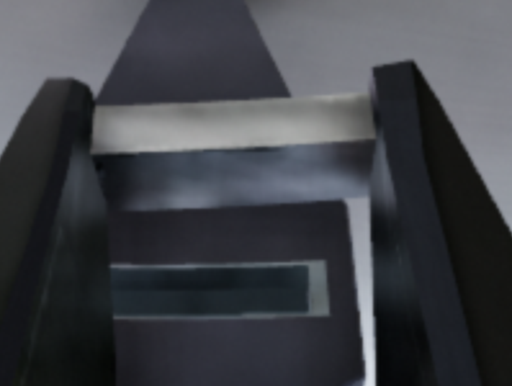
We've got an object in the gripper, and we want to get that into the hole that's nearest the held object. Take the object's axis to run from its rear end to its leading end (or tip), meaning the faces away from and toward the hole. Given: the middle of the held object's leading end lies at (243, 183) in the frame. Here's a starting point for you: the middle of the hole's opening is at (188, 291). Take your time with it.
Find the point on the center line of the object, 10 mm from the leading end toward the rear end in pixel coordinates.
(240, 130)

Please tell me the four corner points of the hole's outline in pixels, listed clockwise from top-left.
(70, 266), (308, 264), (311, 312), (66, 314)

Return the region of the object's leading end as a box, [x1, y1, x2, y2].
[107, 151, 382, 211]

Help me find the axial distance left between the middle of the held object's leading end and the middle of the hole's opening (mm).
21.4 mm

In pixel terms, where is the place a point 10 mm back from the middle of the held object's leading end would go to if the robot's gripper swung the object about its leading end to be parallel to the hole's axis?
(240, 130)

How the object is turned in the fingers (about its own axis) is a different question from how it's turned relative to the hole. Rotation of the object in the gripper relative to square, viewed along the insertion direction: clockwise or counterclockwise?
Counterclockwise

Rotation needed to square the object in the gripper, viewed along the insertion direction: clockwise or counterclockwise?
Clockwise

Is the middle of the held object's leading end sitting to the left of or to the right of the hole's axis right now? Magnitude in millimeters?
Right, 8.2 mm

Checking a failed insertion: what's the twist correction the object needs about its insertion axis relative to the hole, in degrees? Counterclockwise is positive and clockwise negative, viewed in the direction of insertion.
-2°

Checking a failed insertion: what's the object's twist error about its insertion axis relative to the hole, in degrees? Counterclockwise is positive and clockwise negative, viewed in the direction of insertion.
2°

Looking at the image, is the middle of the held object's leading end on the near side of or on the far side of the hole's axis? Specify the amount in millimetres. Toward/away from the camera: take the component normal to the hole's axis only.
Far side, 2.1 mm
